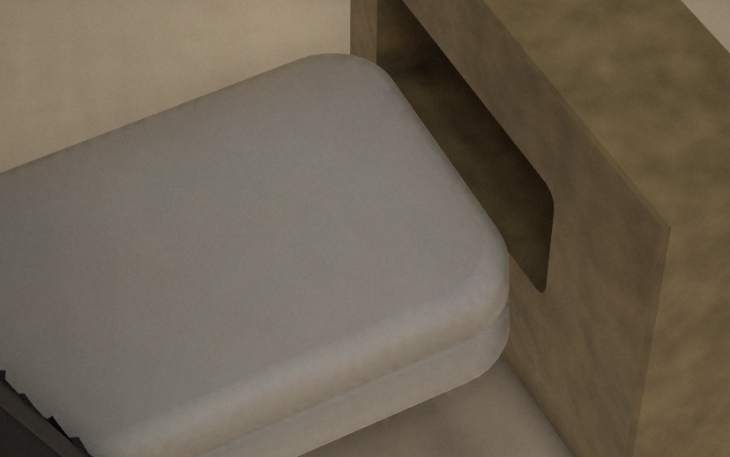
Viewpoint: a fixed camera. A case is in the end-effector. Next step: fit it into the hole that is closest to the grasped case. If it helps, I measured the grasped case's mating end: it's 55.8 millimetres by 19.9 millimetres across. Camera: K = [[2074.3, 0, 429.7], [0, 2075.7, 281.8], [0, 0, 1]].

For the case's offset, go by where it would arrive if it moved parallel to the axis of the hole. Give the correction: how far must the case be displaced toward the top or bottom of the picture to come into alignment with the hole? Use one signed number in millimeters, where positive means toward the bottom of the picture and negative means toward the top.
-8 mm

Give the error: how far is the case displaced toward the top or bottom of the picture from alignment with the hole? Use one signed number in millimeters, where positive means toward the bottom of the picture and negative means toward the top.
+8 mm

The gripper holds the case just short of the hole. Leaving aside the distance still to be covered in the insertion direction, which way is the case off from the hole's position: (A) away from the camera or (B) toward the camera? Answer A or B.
B

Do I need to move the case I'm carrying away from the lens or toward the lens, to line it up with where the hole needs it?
I need to move it away from the lens.

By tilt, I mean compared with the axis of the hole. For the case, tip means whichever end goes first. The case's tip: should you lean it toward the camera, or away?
away

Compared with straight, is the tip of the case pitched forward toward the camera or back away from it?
The tip is pitched forward toward the camera.

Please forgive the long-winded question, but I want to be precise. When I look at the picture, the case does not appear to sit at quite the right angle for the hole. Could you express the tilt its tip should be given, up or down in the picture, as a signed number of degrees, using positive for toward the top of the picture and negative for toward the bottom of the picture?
-3°

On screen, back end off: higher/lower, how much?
Lower, 3°

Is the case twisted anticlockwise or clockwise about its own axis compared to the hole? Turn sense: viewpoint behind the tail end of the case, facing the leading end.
clockwise

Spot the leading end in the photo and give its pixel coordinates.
(447, 188)

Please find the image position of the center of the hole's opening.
(458, 129)

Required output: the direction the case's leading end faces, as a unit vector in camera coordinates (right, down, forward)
[0.89, -0.37, 0.26]

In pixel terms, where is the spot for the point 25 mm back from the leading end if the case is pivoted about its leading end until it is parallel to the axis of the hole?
(295, 240)

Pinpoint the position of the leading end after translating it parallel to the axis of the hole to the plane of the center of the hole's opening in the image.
(515, 165)
